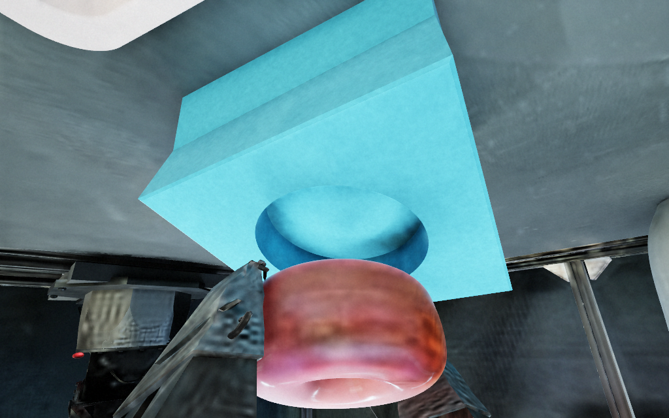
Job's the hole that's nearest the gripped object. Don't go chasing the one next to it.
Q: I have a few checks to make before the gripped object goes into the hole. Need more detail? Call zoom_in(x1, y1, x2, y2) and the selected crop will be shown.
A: zoom_in(180, 50, 540, 410)
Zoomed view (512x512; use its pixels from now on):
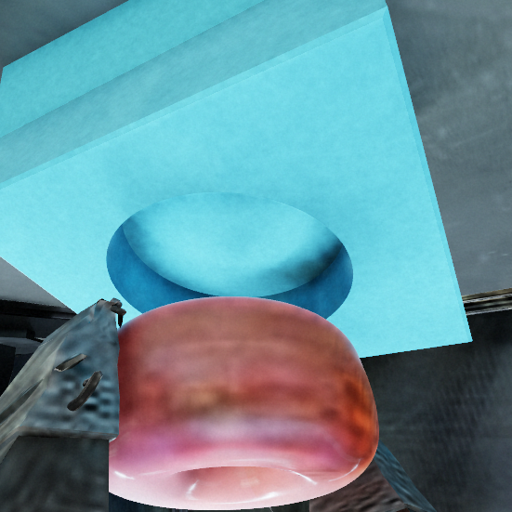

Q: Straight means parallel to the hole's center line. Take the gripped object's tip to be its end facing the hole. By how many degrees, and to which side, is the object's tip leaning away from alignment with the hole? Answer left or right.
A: 6 degrees, left

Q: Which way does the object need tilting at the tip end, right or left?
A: Right

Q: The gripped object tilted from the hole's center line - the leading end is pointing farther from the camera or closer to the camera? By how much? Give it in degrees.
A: 0°
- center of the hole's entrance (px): (227, 281)
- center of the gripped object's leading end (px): (224, 354)
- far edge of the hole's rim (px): (222, 340)
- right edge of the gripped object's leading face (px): (336, 353)
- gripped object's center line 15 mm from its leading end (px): (226, 423)
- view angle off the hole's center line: 55°
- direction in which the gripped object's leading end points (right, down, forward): [-0.02, -0.74, 0.68]
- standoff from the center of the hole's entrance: 20.0 mm
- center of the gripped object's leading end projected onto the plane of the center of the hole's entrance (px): (230, 281)
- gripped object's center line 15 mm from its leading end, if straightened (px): (218, 422)
